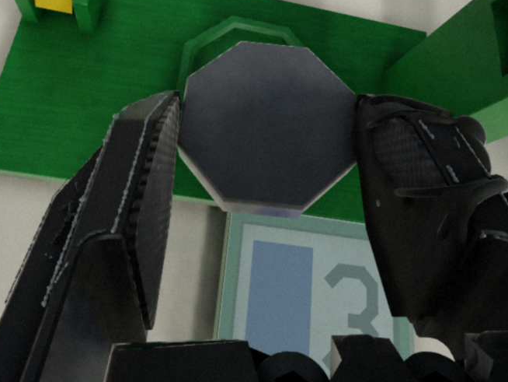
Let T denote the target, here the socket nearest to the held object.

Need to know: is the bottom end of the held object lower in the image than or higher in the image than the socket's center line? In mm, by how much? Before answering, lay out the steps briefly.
Bottom at (265, 134), socket at (253, 84)
Gap along the axis ≈ 28.2 mm
Pushed straight in, it lands at (243, 158)
Its miss has a component of 74.5 px toward the bottom of the picture
Scale that way ≈ 2.74 px/mm
Offset = 74.5 / 2.74 = 27.2 mm
=> 27.2 mm lower
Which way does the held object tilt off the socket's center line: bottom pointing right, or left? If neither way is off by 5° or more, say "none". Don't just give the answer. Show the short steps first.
Bottom at (265, 134)
10 mm back along its center line: (268, 119)
If it were straight, that would be at (275, 122)
The difference has a component of 6.3 px left
At about 3.84 px/mm, that's 6.3 / 3.84 = 1.6 mm
Its top leans asin(1.6 / 10) = 9° that way, so its bottom points right
=> right
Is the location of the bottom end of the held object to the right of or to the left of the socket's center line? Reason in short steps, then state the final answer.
Bottom at (265, 134), socket at (253, 84)
Gap along the axis ≈ 28.2 mm
Pushed straight in, it lands at (243, 158)
Its miss has a component of 11.4 px left
Scale that way ≈ 2.82 px/mm
Offset = 11.4 / 2.82 = 4.0 mm
=> left
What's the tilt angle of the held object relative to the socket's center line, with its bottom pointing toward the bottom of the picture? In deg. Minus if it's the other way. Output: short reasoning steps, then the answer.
Bottom at (265, 134)
10 mm back along its center line: (268, 119)
If it were straight, that would be at (275, 122)
The difference has a component of 2.8 px toward the top of the picture
At about 3.77 px/mm, that's 2.8 / 3.77 = 0.7 mm
Its top leans asin(0.7 / 10) = 4° that way, so its bottom points toward the bottom of the picture
=> 4
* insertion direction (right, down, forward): [-0.20, 0.36, 0.91]
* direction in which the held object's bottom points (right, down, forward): [-0.04, 0.44, 0.90]
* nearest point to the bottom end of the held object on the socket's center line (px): (276, 47)
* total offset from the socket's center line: 27.5 mm
